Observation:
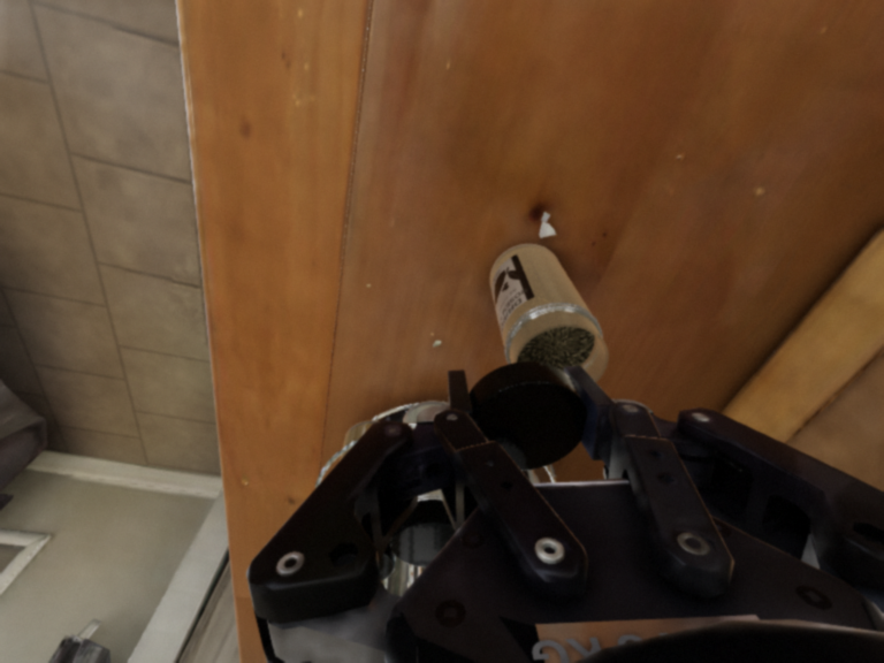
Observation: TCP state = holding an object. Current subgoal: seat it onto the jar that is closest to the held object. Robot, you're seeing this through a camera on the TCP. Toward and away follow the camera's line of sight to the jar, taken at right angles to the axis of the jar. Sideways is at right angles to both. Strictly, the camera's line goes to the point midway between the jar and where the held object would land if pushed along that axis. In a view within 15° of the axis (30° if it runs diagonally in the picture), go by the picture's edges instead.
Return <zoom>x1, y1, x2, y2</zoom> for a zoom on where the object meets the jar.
<zoom>350, 260, 660, 570</zoom>
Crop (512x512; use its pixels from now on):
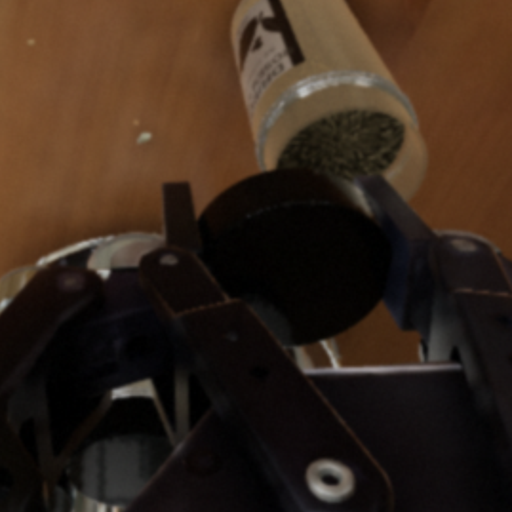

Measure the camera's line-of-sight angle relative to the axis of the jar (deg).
40

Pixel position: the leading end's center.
[282, 243]

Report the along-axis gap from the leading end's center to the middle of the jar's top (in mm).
17.3

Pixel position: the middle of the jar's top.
[348, 172]

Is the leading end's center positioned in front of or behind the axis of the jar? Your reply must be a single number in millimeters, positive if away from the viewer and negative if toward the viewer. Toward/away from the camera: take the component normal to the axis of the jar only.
1.1

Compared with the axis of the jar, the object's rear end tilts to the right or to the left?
Right

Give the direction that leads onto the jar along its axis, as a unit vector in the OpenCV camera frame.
[0.01, -0.54, 0.84]

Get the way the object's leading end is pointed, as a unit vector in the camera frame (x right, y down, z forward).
[-0.05, -0.51, 0.86]

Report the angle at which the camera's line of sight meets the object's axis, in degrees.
44

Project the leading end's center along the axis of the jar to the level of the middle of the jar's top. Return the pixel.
[271, 197]

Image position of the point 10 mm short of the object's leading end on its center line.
[292, 273]

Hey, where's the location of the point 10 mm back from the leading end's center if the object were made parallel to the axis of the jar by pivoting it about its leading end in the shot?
[289, 274]
